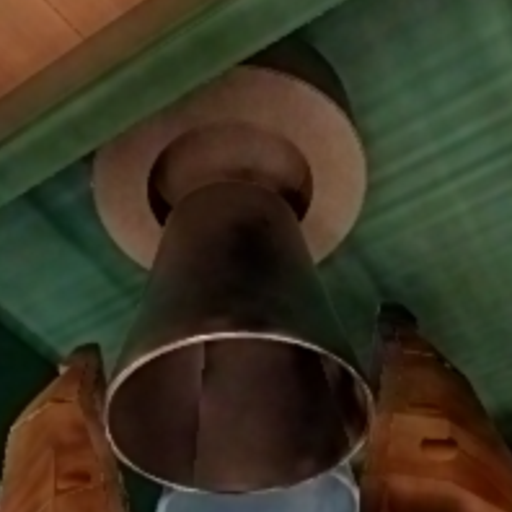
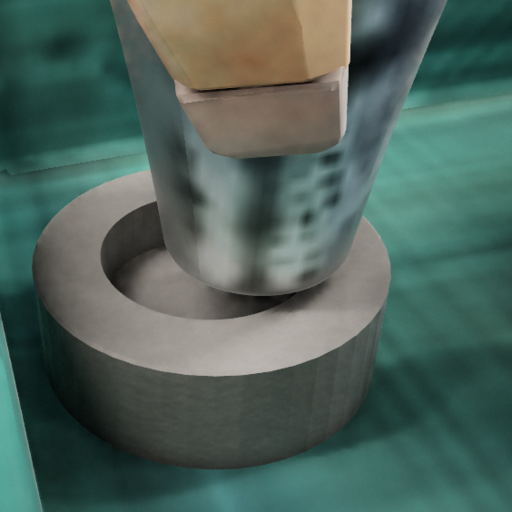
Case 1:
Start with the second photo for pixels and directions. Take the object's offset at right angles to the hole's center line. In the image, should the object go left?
Yes
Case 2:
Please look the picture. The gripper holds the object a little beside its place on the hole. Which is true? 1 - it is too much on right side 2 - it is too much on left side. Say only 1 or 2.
1
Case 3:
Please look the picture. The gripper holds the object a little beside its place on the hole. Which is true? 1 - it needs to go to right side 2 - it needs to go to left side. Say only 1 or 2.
2
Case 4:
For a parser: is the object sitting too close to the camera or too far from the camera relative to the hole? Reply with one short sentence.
It is too close to the camera.
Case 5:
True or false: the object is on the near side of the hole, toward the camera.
True
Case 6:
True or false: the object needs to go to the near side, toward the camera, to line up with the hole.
False
